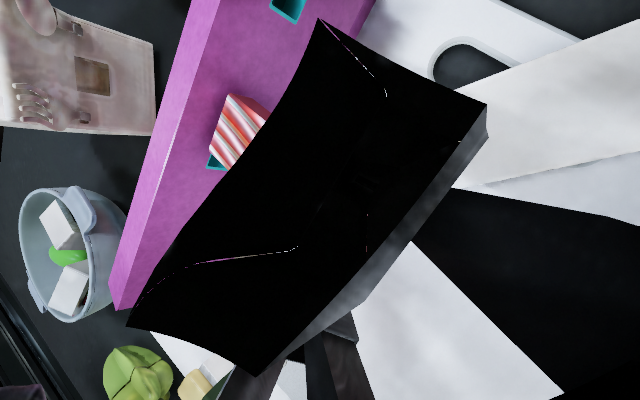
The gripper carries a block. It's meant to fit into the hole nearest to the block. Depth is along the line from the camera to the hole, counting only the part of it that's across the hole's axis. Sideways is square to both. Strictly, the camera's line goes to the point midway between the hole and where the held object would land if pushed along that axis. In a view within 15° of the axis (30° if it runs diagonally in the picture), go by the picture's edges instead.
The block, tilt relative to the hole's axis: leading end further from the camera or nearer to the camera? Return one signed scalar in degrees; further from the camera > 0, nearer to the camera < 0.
-8
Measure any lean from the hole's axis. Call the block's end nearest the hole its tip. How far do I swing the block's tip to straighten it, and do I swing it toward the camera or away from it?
8°, away from the camera
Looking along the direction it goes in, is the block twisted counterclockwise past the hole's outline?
Yes.
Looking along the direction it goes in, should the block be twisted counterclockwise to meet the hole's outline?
No.
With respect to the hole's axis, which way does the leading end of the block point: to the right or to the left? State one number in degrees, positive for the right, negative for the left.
-5
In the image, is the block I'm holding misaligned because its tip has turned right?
No
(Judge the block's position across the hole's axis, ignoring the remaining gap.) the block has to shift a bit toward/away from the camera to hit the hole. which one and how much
away, 9 mm
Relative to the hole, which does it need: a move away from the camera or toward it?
away
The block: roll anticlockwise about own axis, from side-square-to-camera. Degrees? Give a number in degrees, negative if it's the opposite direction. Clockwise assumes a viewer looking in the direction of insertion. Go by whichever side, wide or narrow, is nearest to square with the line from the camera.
27
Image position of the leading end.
(229, 123)
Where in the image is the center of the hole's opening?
(230, 142)
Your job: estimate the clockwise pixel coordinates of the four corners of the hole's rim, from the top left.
(229, 110), (254, 117), (231, 169), (207, 166)
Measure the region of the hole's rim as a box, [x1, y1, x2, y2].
[207, 110, 254, 169]
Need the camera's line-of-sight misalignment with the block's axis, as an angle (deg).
45 degrees
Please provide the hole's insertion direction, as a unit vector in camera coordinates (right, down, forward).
[-0.59, -0.61, 0.53]
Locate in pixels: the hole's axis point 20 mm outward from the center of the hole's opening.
(253, 168)
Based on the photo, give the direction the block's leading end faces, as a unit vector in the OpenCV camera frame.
[-0.69, -0.60, 0.40]
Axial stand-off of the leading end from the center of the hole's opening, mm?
3 mm
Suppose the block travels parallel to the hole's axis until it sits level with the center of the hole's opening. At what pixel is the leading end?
(226, 120)
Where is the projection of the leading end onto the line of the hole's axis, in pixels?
(233, 145)
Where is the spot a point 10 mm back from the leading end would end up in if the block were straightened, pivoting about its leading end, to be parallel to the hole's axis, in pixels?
(240, 136)
